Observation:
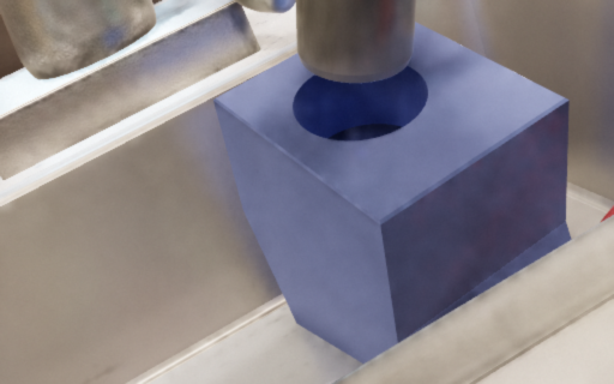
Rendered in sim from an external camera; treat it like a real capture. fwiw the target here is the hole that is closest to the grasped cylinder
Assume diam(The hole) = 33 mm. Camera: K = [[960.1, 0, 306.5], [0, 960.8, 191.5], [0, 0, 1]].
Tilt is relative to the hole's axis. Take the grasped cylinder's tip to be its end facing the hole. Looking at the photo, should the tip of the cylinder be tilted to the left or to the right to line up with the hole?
To the right.

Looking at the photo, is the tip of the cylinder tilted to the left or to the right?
To the left.

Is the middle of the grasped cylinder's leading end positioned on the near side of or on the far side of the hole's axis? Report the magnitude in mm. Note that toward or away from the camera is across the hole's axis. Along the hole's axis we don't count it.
far side, 10.5 mm

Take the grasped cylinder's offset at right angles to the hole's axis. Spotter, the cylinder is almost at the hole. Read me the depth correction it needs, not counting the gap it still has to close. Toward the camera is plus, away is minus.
+10.5 mm

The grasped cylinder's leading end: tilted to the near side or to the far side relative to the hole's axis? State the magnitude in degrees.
near side, 5°

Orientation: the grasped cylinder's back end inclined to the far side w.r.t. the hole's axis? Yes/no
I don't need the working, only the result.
yes
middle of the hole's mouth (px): (359, 97)
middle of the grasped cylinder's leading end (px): (355, 56)
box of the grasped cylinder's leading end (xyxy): [298, 30, 411, 84]
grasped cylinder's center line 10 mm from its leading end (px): (355, 19)
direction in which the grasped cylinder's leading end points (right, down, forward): [0.02, 0.81, 0.59]
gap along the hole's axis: 5.0 mm
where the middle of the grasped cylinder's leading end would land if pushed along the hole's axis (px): (357, 73)
